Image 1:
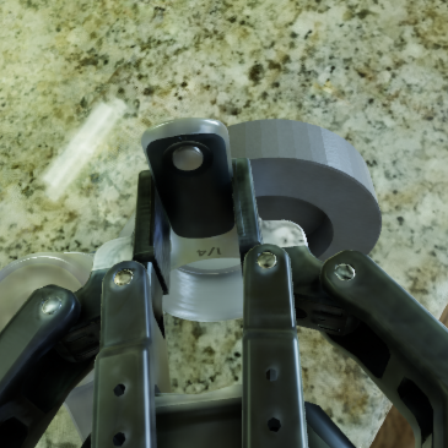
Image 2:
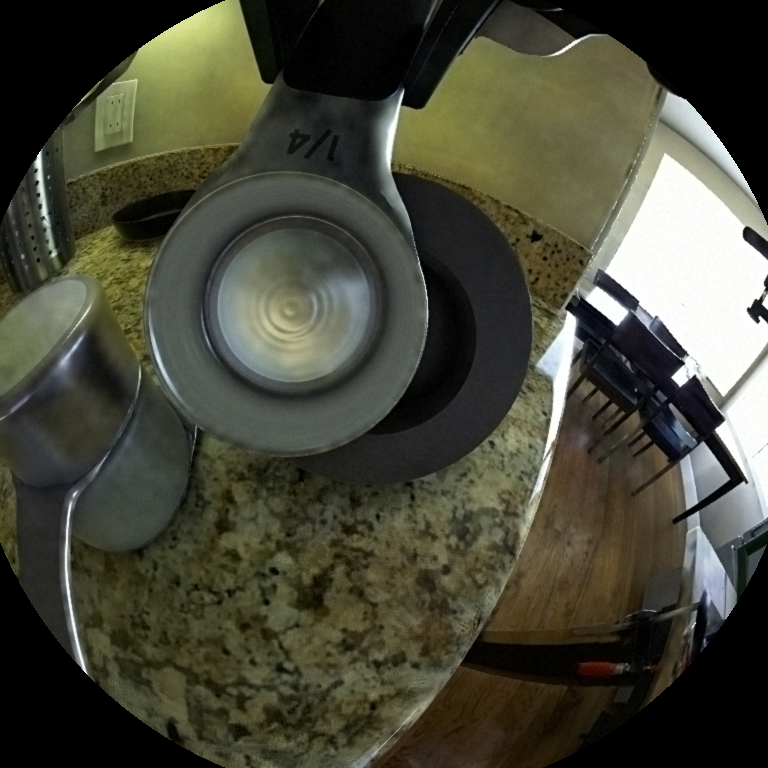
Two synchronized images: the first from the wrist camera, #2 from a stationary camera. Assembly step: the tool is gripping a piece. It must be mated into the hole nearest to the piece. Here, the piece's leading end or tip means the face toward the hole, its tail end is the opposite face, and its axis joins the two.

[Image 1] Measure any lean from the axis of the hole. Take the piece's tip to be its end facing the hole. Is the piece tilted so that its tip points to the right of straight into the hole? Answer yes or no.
no
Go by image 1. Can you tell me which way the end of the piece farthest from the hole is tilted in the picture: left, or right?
Right
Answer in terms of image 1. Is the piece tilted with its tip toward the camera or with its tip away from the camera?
It's tilted 2° with its tip toward the camera.
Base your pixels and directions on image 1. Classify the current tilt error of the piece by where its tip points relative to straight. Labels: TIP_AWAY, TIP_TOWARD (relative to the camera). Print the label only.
TIP_TOWARD
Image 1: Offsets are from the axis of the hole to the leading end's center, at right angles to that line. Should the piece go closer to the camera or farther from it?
Farther
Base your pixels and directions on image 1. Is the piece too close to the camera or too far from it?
Too close
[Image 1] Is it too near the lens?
Yes
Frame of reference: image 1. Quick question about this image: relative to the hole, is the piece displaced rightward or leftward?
It's displaced leftward.
